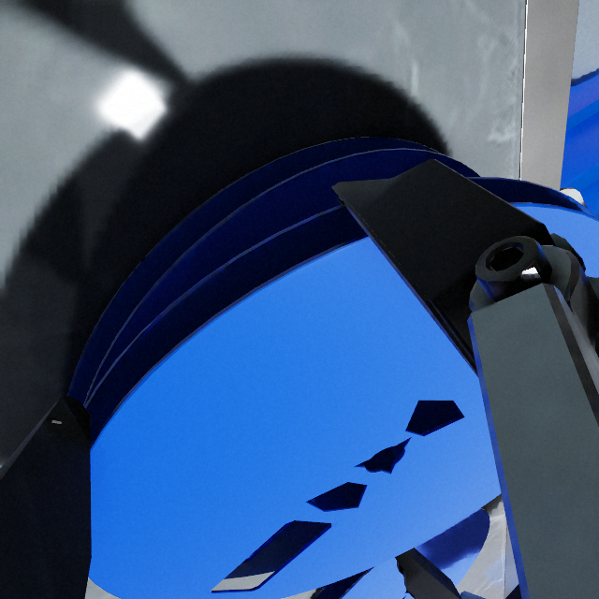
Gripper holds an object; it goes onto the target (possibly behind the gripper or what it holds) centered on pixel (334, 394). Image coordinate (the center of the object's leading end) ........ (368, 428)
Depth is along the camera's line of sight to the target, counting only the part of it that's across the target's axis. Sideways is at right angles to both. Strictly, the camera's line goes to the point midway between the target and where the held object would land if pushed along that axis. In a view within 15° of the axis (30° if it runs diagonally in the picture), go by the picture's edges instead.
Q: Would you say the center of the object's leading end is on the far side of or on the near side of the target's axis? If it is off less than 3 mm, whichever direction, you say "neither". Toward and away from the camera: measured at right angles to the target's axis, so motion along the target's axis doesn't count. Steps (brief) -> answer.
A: Leading end at (368, 428), target at (334, 394)
Gap along the axis ≈ 22.9 mm
Pushed straight on, it lands at (326, 384)
Its miss has a component of 13.2 px to the near side
Scale that way ≈ 1.57 px/mm
Offset = 13.2 / 1.57 = 8.4 mm
Final answer: near side
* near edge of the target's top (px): (192, 245)
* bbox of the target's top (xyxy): [71, 148, 511, 578]
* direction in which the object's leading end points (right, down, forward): [-0.36, -0.64, 0.68]
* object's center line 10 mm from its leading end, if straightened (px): (388, 450)
